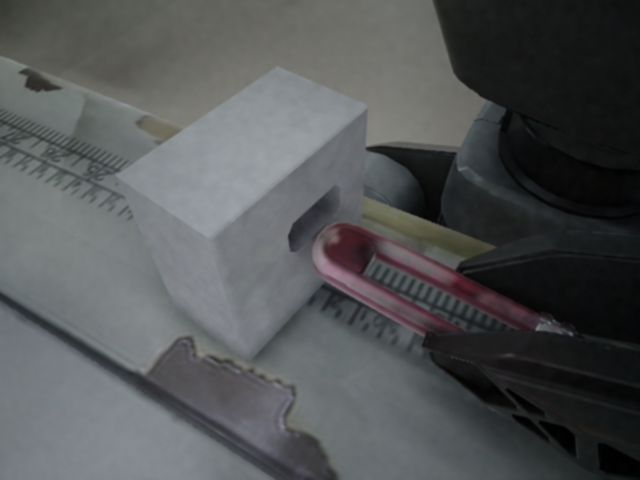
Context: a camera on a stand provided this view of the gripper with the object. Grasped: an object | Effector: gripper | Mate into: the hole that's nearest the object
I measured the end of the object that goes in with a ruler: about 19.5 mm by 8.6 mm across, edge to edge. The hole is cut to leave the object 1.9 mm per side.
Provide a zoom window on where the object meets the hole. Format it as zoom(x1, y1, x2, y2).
zoom(240, 90, 540, 390)
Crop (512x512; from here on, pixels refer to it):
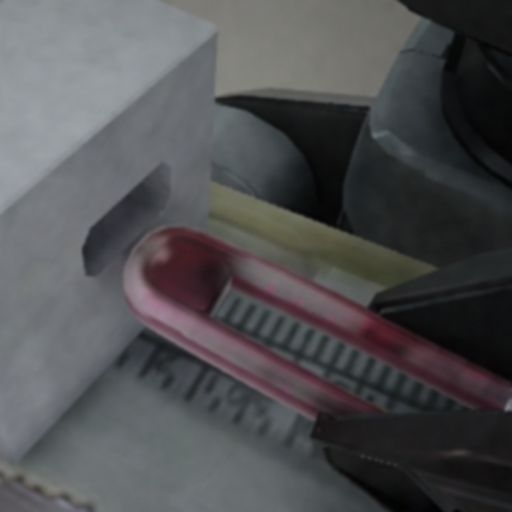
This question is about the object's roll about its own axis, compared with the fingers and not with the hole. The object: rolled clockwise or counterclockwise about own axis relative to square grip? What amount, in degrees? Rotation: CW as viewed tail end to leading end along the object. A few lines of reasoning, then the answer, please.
Across its leading end, its midline runs from (116, 280) to (150, 231)
Square in the fingers, that would run from (116, 278) to (150, 233)
So it's rolled about 6° counterclockwise
So: counterclockwise, 6°
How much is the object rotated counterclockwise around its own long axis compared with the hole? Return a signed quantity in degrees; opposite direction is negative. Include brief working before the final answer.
Across its leading end, its midline runs from (116, 280) to (150, 231)
Matched to the hole, that would run from (116, 278) to (150, 234)
So it's rolled about 7° counterclockwise
So: 7
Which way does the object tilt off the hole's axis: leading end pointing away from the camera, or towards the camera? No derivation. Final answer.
towards
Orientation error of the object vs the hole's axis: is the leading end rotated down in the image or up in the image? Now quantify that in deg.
down, 3°
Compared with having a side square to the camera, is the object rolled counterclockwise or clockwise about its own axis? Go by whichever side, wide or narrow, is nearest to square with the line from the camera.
clockwise
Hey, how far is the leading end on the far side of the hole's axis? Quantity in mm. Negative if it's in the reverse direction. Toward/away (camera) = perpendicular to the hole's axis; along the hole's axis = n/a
4.1
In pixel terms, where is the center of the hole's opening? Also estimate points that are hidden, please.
(128, 219)
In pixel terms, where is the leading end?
(133, 255)
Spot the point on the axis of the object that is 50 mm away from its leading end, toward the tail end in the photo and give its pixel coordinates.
(409, 399)
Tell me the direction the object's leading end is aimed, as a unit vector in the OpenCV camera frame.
[-0.85, -0.44, 0.28]
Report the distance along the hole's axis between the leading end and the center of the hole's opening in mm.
2.3 mm
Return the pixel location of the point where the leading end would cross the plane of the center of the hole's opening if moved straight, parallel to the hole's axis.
(123, 249)
